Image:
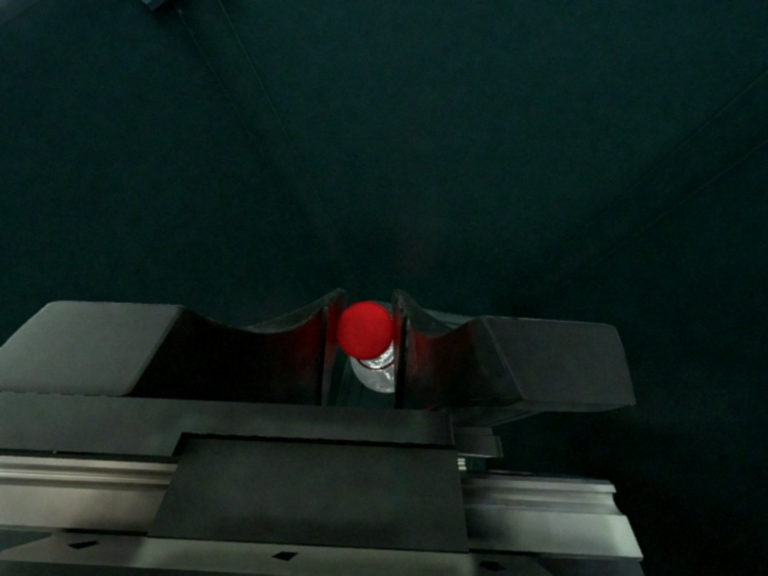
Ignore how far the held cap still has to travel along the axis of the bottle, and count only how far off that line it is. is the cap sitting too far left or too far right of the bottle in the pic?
too far left
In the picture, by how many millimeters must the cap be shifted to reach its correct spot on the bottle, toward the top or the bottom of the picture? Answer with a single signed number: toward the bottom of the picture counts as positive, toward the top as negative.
+4.9 mm
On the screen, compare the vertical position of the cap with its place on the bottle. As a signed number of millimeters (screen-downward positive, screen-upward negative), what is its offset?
-4.9 mm
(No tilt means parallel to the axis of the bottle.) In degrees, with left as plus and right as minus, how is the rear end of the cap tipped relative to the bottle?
-6°
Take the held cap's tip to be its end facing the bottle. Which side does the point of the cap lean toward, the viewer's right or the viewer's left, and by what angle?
The viewer's left, 6°
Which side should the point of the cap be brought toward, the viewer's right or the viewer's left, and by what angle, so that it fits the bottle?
The viewer's right, 6°
